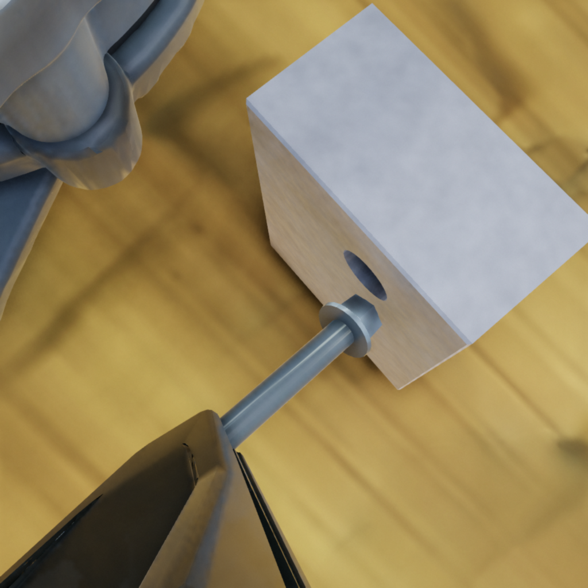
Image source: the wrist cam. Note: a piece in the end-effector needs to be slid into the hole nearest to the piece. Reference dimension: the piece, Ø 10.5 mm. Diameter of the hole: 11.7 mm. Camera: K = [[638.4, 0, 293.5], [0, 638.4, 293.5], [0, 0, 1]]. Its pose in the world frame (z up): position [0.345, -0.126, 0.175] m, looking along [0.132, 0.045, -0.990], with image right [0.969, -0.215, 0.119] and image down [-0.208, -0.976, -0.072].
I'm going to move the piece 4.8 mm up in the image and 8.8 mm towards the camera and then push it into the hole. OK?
Not yet. That move goes the wrong way. Swing the piece's tail end 20 degrees away from the camera, pivoting on its leading end. Shift the piece 4.8 mm up in the image and 8.8 mm away from the camera. Then slide it straight in.
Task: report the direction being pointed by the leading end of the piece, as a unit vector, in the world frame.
[0.85, 0.41, -0.34]
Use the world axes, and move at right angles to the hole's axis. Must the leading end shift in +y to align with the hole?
Yes
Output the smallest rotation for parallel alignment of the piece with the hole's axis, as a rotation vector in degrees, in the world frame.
[9, -18, 1]
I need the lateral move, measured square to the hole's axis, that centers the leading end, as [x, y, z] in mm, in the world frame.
[-1.8, 3.6, -9.2]
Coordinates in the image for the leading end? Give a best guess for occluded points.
(366, 310)
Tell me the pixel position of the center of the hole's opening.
(364, 275)
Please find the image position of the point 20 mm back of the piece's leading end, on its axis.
(281, 385)
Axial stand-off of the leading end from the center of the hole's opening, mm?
5.9 mm
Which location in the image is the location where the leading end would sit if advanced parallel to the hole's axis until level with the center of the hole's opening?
(392, 288)
